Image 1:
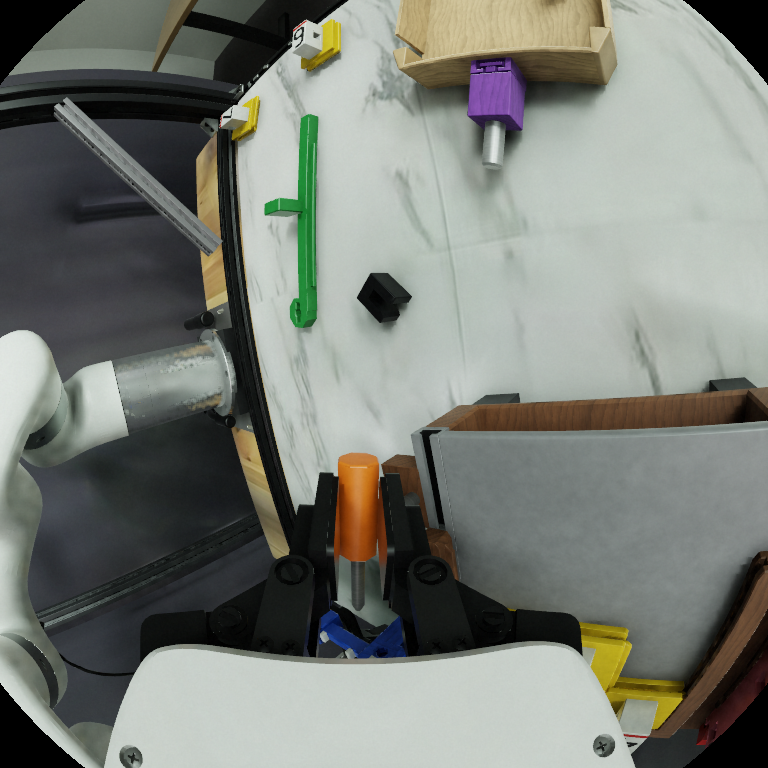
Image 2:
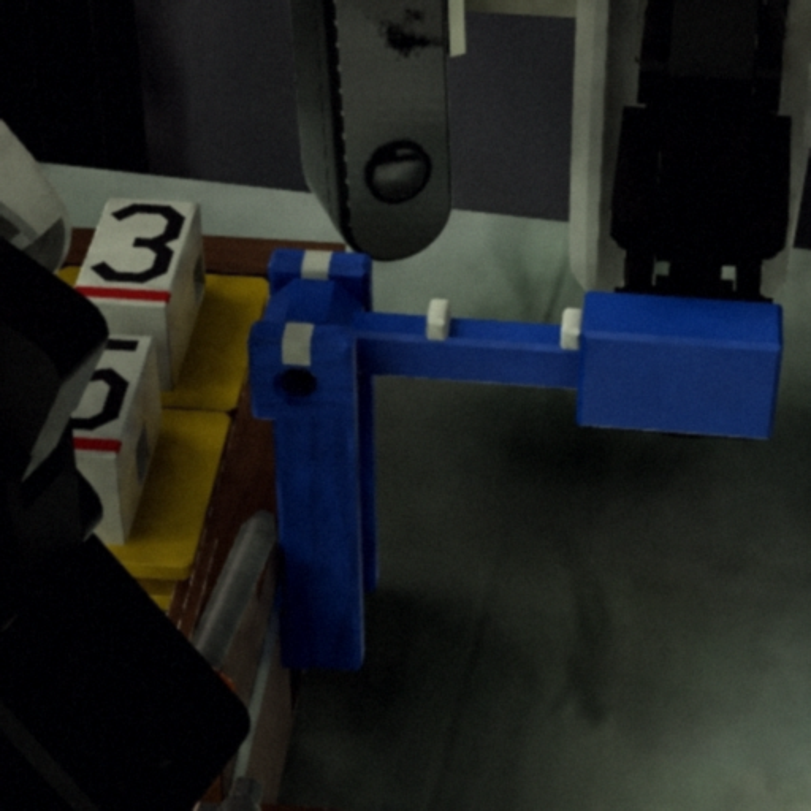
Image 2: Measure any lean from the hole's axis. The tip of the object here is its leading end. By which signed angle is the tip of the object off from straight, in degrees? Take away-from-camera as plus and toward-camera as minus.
-11.5°
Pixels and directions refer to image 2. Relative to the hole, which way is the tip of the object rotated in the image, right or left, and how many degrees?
Right, 7.4 degrees
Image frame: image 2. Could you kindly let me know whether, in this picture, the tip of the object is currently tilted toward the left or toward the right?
The tip is tilted toward the right.
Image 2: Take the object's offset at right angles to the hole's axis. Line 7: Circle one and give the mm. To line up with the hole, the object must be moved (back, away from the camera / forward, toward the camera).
Back, away from the camera, 3.3 mm
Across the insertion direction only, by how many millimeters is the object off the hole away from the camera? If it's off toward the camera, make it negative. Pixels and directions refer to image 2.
-3.3 mm
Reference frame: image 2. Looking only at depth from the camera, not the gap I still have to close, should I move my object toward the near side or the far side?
Toward the far side.
